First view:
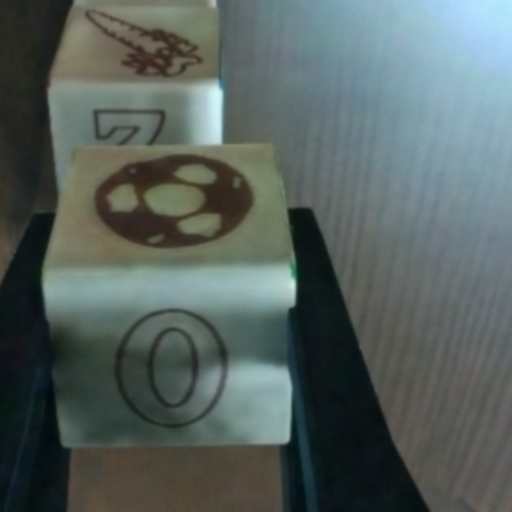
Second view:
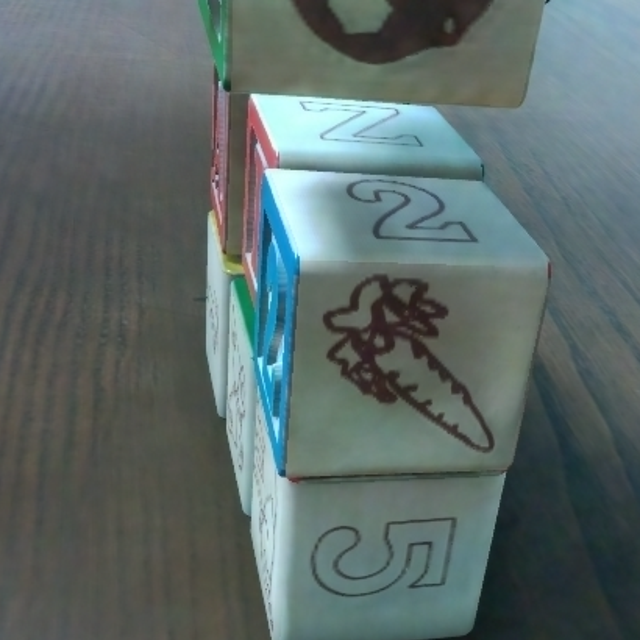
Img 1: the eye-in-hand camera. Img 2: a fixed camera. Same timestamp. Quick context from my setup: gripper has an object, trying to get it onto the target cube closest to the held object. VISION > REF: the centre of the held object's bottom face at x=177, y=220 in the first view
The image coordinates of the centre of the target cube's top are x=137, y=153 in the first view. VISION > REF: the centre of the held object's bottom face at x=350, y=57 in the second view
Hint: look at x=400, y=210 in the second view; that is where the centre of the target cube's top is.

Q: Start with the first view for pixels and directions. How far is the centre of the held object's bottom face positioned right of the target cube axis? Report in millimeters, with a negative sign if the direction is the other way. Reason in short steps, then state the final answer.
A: Leading end at x=177, y=220, target cube at x=137, y=153
Gap along the axis ≈ 17.1 mm
Pushed straight on, it lands at x=181, y=153
Its miss has a component of 43.9 px right
Scale that way ≈ 5.66 px/mm
Offset = 43.9 / 5.66 = 7.8 mm
So: +7.8

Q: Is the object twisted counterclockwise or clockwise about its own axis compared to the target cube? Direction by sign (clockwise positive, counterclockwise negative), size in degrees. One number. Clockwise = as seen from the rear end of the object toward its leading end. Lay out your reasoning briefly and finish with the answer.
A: Across its leading end, its midline runs from x=81, y=222 to x=273, y=219
Matched to the target cube, that would run from x=81, y=220 to x=273, y=220
So it's rolled about 1° counterclockwise
So: -1

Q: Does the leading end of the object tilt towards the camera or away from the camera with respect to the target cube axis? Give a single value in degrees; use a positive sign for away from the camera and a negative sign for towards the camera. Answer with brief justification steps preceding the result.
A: If it were straight, the object would be seen about 42° from end-on
It's seen about 37° from end-on
Its rear end leans 42 - 37 = 5° towards the camera, so its leading end points away from the camera
So: +5
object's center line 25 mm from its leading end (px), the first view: x=173, y=339
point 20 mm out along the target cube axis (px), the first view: x=126, y=233
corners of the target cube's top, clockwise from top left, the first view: x=44, y=83, x=224, y=85, x=221, y=216, x=58, y=214
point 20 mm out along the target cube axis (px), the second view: x=422, y=36
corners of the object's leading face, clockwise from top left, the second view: x=196, y=4, x=446, y=25, x=523, y=116, x=223, y=100
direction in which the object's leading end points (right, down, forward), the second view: [-0.16, 0.78, 0.61]
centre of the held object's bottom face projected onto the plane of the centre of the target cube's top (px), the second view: x=337, y=207

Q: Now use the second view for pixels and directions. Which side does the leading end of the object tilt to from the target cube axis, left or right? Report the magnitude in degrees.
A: 0°
